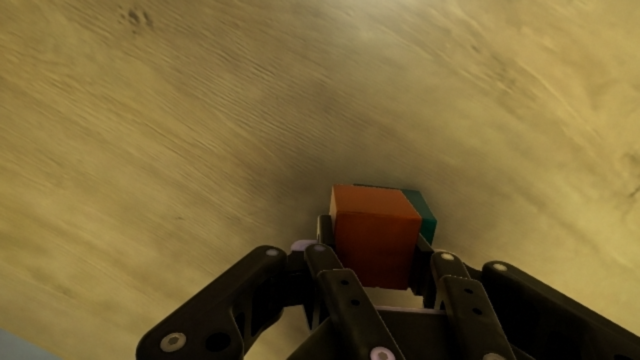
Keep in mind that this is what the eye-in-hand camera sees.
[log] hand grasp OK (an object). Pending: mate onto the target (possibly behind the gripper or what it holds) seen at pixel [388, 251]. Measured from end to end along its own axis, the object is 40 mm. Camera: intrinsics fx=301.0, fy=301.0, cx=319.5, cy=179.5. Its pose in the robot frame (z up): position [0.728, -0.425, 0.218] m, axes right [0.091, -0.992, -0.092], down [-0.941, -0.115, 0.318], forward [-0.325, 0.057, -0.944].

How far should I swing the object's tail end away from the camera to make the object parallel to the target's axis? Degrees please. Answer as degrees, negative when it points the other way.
1
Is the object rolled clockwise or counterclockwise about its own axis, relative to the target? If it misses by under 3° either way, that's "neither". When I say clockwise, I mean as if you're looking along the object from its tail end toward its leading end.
neither
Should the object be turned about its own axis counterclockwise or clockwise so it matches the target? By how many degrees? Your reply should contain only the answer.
0°
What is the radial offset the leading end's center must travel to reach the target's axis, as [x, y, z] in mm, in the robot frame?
[-23.5, -20.1, 0.0]
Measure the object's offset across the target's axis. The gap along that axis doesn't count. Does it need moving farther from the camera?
Yes.
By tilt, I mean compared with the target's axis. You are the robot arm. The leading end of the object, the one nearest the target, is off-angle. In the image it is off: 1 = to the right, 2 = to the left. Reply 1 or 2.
2
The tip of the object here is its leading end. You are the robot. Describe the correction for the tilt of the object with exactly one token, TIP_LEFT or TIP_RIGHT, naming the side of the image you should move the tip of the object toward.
TIP_RIGHT
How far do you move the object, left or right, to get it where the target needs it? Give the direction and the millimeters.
12.3 mm right
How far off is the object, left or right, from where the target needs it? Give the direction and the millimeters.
12.3 mm left
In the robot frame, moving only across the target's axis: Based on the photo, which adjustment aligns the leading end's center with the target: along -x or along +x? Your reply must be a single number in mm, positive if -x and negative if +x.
23.5
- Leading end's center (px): (362, 217)
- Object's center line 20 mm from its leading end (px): (367, 233)
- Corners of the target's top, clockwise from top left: (353, 210), (438, 220), (421, 290), (344, 280)
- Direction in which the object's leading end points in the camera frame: [0.00, -0.29, 0.96]
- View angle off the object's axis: 25°
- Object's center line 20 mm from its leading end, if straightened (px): (363, 234)
